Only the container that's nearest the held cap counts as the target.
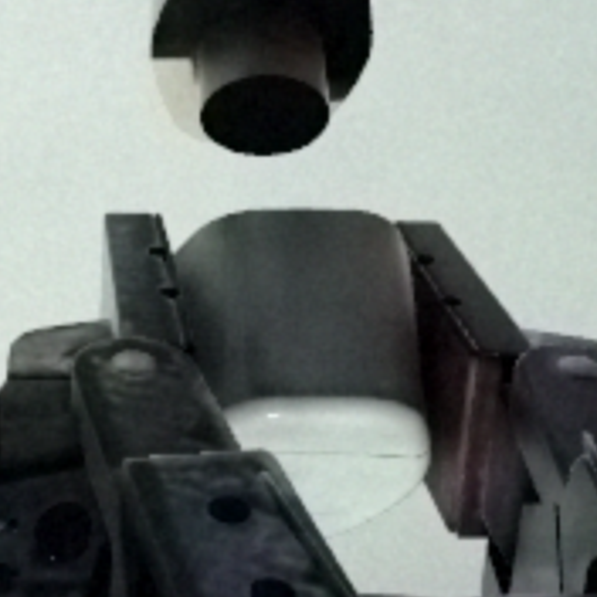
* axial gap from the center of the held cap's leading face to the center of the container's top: 0.031 m
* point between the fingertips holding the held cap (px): [263, 291]
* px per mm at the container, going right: 7.2
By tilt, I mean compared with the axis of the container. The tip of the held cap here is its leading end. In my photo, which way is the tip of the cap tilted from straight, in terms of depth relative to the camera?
Toward the camera
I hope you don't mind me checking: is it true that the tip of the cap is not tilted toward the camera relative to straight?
No
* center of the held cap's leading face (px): [276, 298]
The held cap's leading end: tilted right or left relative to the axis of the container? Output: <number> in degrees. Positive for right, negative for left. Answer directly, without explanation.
-2
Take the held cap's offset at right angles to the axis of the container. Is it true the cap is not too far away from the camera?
Yes
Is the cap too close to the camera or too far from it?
Too close
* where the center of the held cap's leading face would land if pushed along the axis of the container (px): [263, 106]
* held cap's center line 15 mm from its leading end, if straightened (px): [283, 411]
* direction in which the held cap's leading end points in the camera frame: [-0.01, -0.82, 0.58]
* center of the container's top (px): [264, 117]
